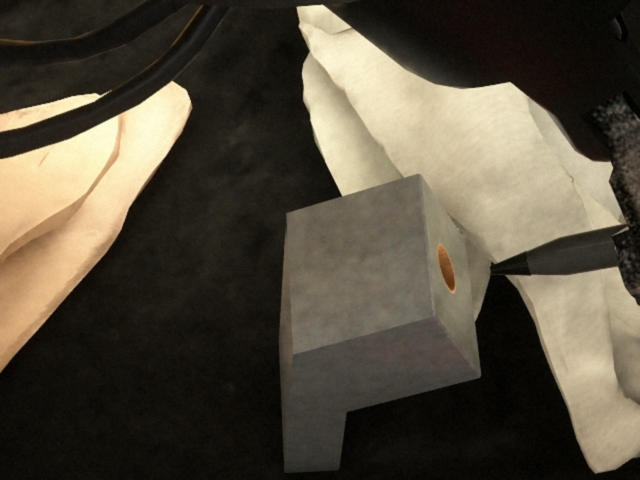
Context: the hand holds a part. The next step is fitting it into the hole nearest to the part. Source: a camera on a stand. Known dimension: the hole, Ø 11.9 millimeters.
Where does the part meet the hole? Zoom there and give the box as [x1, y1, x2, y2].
[350, 80, 640, 370]
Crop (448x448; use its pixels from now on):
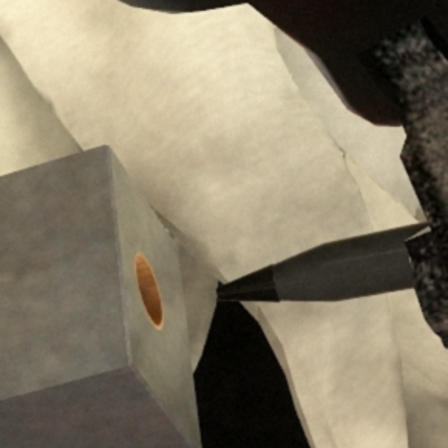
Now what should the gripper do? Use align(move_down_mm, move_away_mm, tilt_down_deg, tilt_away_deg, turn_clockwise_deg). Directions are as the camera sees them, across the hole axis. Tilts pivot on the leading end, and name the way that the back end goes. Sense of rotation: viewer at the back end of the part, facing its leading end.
align(-3.6, -5.7, -5, -7, 0)
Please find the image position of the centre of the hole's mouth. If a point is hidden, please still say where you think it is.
(149, 290)
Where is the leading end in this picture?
(217, 294)
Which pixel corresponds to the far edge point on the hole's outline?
(157, 288)
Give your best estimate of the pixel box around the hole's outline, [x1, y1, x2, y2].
[136, 256, 161, 325]
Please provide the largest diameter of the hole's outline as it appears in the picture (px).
72 px
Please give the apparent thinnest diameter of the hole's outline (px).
18 px
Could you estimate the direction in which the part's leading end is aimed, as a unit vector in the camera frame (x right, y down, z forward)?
[-0.96, 0.19, 0.20]
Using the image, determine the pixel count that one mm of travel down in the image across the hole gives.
6.0
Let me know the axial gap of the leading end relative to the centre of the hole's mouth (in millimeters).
10 mm
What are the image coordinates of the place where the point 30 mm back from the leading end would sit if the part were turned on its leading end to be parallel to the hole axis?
(390, 246)
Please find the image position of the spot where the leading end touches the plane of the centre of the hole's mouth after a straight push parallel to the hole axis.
(162, 309)
